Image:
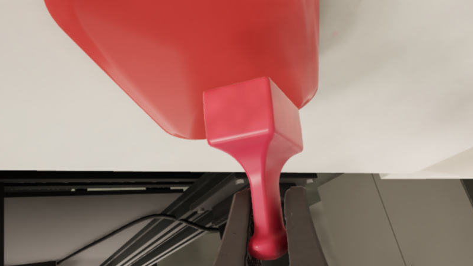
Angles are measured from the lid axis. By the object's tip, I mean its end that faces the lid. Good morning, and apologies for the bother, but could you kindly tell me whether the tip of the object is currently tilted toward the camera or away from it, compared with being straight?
Toward
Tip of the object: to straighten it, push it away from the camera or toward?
Away
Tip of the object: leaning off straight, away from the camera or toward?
Toward
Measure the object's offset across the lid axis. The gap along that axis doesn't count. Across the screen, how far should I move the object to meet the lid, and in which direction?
9 mm to the left
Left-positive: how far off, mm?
-9 mm
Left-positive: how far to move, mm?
9 mm
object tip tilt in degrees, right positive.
8
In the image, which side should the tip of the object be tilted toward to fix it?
Left
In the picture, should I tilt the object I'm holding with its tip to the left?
Yes
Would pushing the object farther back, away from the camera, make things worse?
No
